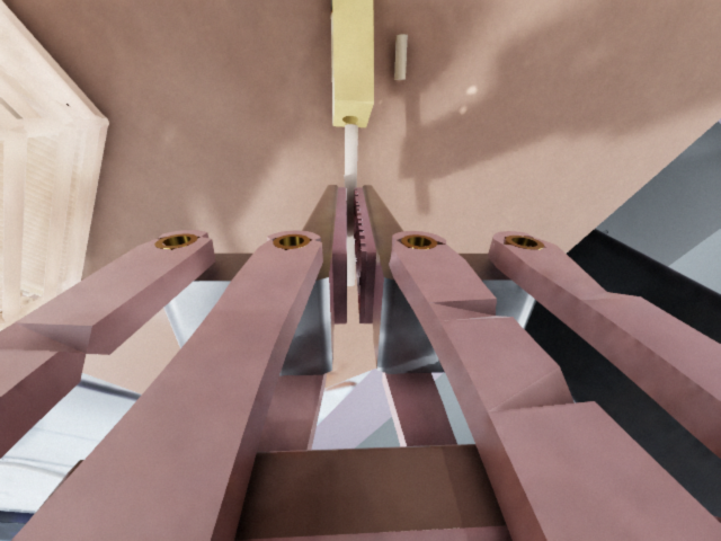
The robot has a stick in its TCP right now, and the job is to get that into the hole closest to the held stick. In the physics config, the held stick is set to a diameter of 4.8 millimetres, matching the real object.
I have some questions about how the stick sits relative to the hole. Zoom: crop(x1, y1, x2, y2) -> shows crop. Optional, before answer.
crop(290, 90, 430, 230)
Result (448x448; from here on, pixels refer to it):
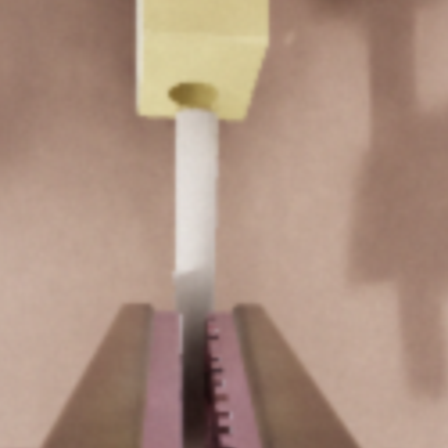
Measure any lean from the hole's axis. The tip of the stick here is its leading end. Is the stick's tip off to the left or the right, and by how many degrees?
The right, 2°
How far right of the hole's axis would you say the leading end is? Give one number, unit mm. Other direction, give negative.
0.3
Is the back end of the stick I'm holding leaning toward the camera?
No.
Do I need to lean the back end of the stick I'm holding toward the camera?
Yes.
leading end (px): [196, 114]
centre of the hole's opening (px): [193, 94]
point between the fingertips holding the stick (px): [193, 395]
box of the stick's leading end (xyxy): [176, 110, 217, 118]
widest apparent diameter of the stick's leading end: 41 px
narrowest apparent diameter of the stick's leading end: 9 px
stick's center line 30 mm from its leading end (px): [193, 380]
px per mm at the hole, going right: 8.9
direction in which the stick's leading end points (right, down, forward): [0.02, -0.96, -0.29]
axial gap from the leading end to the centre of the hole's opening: 0.9 mm
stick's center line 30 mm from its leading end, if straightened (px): [200, 378]
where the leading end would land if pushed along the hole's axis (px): [196, 106]
